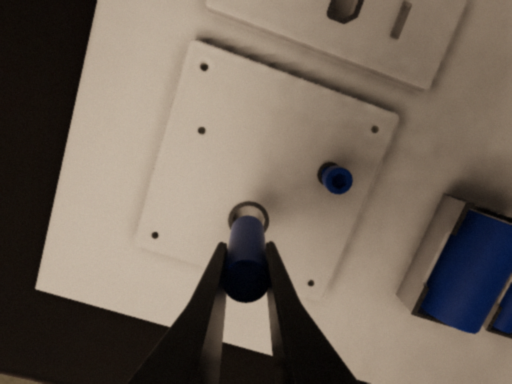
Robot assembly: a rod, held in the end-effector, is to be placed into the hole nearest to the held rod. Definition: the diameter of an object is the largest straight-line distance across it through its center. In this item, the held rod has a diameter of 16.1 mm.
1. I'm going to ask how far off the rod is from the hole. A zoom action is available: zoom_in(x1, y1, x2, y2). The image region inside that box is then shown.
zoom_in(190, 200, 300, 310)
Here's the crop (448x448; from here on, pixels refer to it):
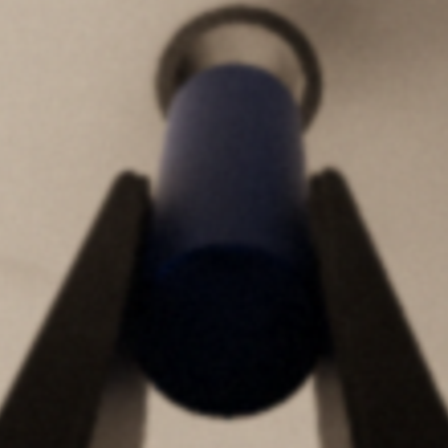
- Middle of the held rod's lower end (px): (234, 125)
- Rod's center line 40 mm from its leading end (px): (229, 281)
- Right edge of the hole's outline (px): (304, 86)
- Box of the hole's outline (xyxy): [174, 23, 304, 147]
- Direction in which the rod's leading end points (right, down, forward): [-0.01, -0.23, 0.97]
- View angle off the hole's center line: 18 degrees
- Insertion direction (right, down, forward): [-0.02, -0.22, 0.98]
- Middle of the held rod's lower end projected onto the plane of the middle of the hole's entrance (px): (234, 85)
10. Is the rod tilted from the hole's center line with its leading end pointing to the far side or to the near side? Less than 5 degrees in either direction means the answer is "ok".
ok
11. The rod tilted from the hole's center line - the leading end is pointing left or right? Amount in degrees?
0 degrees
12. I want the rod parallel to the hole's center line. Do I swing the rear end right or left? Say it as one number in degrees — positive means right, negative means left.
0
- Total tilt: 1 degree
